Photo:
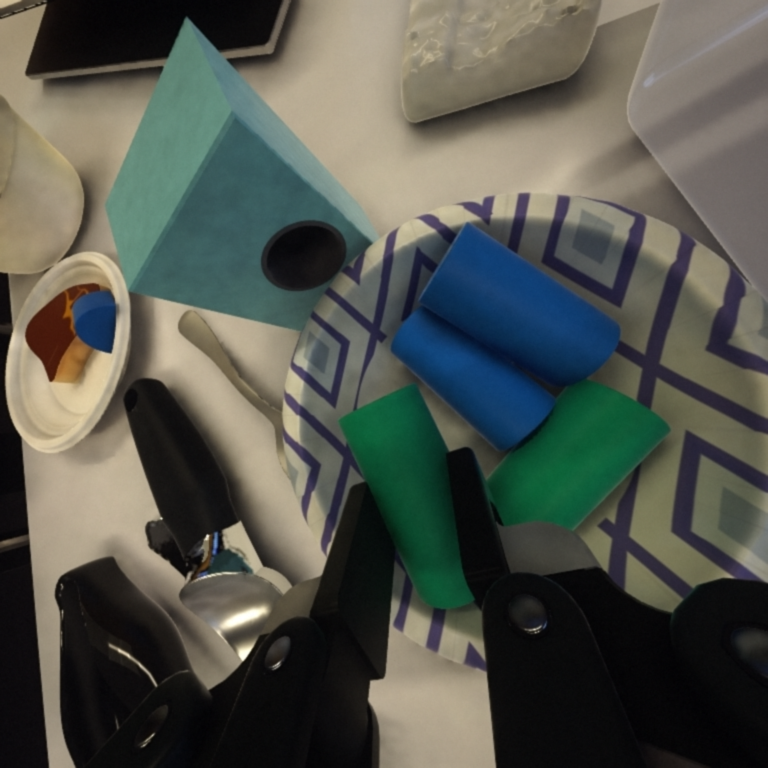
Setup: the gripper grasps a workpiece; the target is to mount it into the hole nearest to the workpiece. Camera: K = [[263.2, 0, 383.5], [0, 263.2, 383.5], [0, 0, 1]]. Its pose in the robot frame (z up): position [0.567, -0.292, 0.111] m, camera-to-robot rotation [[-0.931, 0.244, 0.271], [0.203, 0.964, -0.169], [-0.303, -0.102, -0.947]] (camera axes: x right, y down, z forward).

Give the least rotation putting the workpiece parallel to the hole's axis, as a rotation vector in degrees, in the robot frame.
[9, 2, 3]

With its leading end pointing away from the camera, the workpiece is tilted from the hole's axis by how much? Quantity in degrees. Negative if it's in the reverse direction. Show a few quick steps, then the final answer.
If it were straight, the workpiece would be seen about 79° from end-on
It's seen about 89° from end-on
Its rear end leans 89 - 79 = 10° away from the camera, so its leading end points towards the camera
=> -10

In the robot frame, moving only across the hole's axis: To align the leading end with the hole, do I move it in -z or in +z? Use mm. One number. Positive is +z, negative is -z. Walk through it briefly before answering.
Move right ≈ -0.5 mm, along [-0.93, -0.25, -0.28]
Move away from the camera ≈ -0.2 mm, along [0.27, 0.07, -0.96]
z: -0.5 × -0.28 + -0.2 × -0.96 = 0.3 mm
=> 0.3

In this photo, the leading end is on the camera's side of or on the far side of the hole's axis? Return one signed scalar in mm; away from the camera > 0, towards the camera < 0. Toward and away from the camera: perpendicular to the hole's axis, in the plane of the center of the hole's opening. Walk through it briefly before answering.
Leading end at (376, 401), hole at (306, 260)
Gap along the axis ≈ 61.1 mm
Pushed straight in, it lands at (307, 260)
Its miss has a component of 0.4 px away from the camera
Scale that way ≈ 2.01 px/mm
Offset = 0.4 / 2.01 = 0.2 mm
=> 0.2

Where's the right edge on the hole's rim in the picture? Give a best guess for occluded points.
(341, 244)

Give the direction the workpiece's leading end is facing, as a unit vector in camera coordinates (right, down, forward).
[-0.43, -0.90, 0.07]

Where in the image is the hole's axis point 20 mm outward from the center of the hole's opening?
(326, 302)

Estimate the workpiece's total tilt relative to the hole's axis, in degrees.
10 degrees
